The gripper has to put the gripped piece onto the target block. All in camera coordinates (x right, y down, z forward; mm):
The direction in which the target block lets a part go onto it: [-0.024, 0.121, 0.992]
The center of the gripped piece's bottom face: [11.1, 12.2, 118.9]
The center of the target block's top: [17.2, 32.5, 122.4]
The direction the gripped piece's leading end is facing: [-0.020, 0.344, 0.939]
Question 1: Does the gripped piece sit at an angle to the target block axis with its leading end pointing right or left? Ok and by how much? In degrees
0°
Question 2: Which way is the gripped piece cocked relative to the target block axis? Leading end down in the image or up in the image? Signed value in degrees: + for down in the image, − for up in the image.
+13
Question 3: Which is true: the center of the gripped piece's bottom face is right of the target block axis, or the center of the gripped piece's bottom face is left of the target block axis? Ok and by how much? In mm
left, 6.3 mm
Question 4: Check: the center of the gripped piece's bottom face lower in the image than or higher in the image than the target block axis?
higher
